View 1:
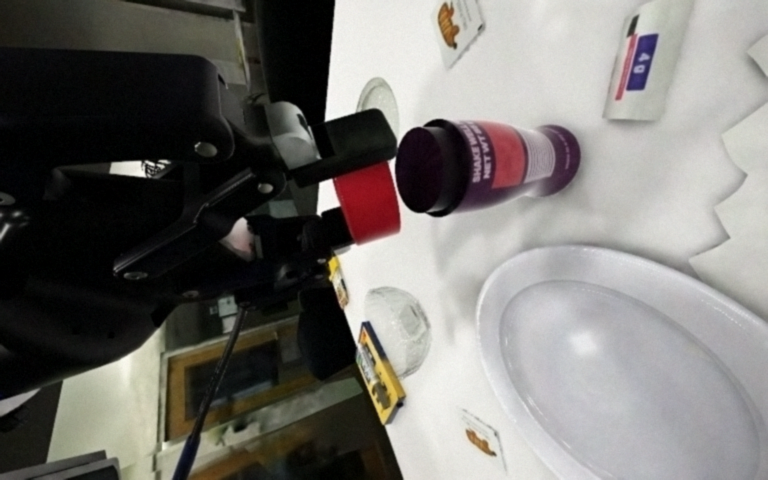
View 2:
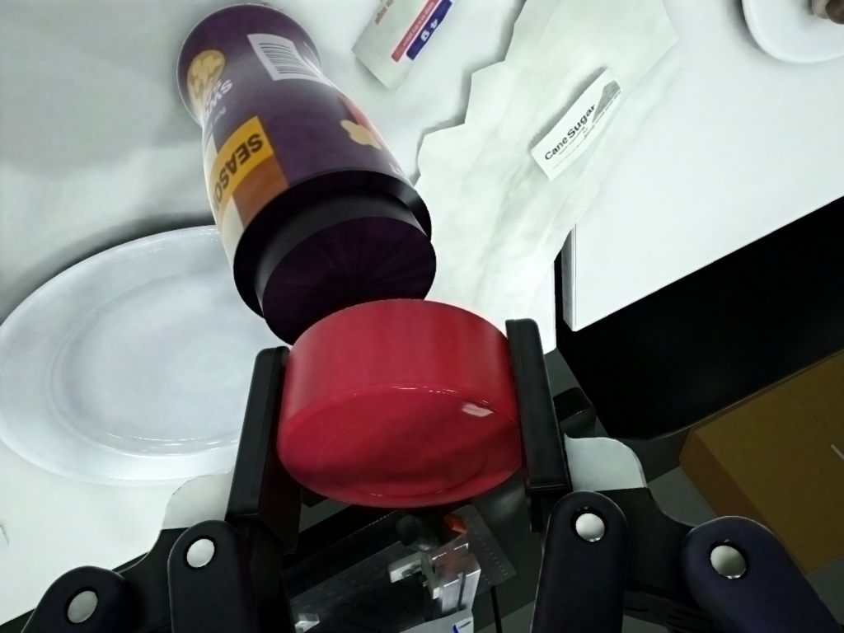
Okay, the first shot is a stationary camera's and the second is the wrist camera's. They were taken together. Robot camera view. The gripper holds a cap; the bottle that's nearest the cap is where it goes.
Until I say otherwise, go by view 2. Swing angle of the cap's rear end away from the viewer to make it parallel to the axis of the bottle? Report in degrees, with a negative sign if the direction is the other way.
+6
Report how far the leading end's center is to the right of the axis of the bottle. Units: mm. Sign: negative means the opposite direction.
+1.6
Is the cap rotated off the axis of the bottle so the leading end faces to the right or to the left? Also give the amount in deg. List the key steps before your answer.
Leading end at [402, 374]
20 mm back along its center line: [403, 458]
If it were straight, that would be at [440, 452]
The difference has a component of 35.5 px to the left
At about 5.11 px/mm, that's 35.5 / 5.11 = 6.9 mm
Its rear end leans asin(6.9 / 20) = 20° that way, so its leading end points to the right
Final answer: right, 20°
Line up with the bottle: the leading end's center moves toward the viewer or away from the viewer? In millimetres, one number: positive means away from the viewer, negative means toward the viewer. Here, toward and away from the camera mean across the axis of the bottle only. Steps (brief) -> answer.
View 2: leading end at [402, 374], bottle at [353, 290]
View 1: leading end at [382, 181], bottle at [415, 172]
Let g be the gap along the axis, d the offset away from view 2's camera, and s the offset to the right in view 2
s ≈ 1.6 mm
In view 2 it looks 21.1 mm out along the axis: 0.75 g + 0.66 d - 0.01 s = 21.1
In view 1 it looks 15.1 mm out along the axis: 0.82 g - 0.43 d - 0.38 s = 15.1
Solving: g = 22.5 mm, d = 6.4 mm
Final answer: -6.4
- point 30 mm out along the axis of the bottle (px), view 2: [402, 391]
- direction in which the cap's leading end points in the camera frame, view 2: [-0.03, -0.75, 0.66]
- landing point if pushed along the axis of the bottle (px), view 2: [367, 303]
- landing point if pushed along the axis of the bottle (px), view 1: [423, 178]
